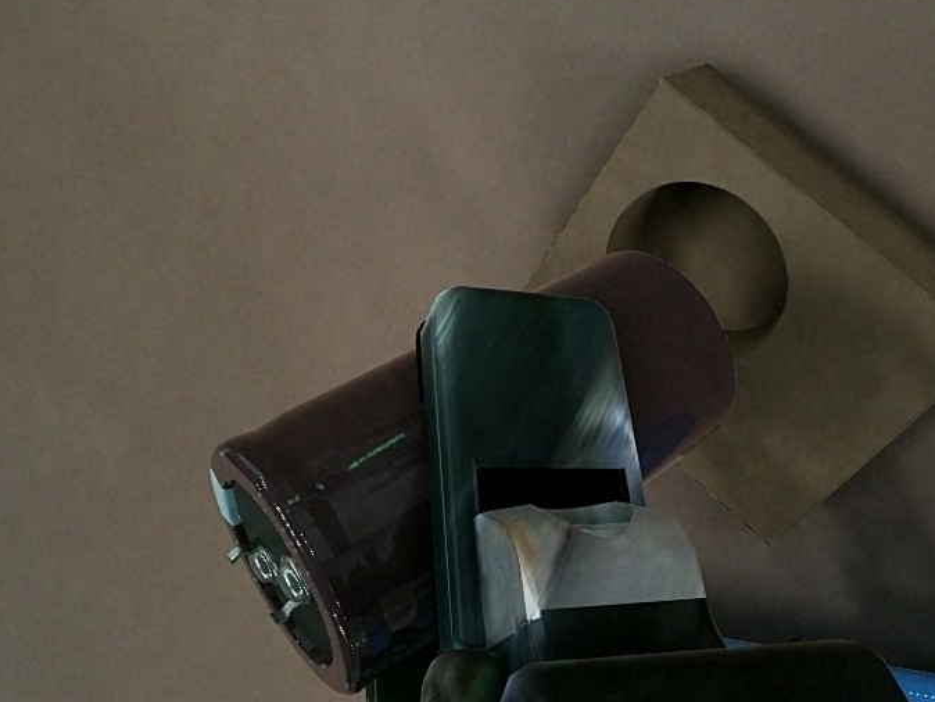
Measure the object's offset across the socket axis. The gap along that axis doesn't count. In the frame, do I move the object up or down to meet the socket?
up
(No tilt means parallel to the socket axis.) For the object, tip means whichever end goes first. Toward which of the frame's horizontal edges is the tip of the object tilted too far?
Toward the top edge
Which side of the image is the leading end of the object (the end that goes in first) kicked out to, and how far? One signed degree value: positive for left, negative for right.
-21.0°
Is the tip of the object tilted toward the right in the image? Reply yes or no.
yes
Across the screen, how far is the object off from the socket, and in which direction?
4 mm to the right
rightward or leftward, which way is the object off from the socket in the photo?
rightward
